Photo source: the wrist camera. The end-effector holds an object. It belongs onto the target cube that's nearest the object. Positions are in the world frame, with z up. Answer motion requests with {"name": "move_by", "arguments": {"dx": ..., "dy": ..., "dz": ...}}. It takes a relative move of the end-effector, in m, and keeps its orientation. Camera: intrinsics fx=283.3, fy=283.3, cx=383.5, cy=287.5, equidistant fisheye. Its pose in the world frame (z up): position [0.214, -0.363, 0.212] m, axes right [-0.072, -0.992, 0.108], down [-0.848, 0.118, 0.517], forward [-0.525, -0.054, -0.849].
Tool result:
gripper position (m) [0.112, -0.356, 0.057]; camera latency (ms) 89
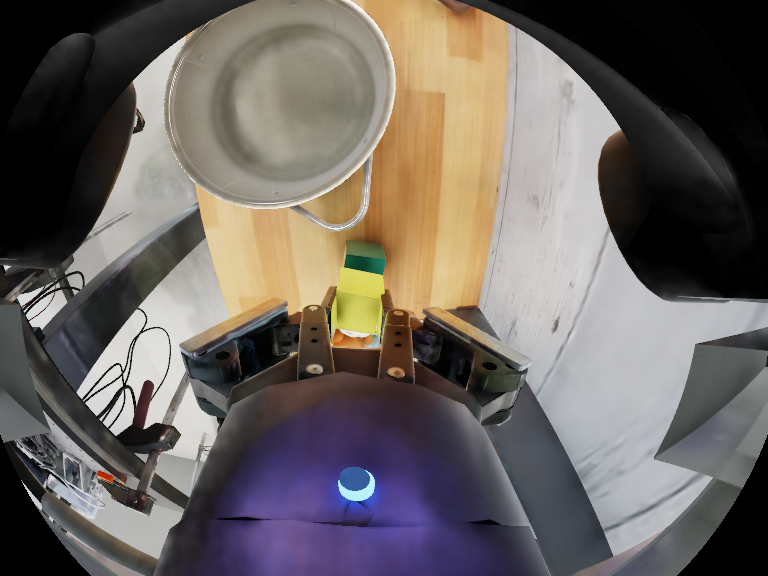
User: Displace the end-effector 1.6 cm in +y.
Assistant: {"name": "move_by", "arguments": {"dx": 0.000, "dy": 0.016, "dz": 0.000}}

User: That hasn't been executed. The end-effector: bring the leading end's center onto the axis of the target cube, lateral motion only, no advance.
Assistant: {"name": "move_by", "arguments": {"dx": 0.002, "dy": -0.005, "dz": 0.000}}
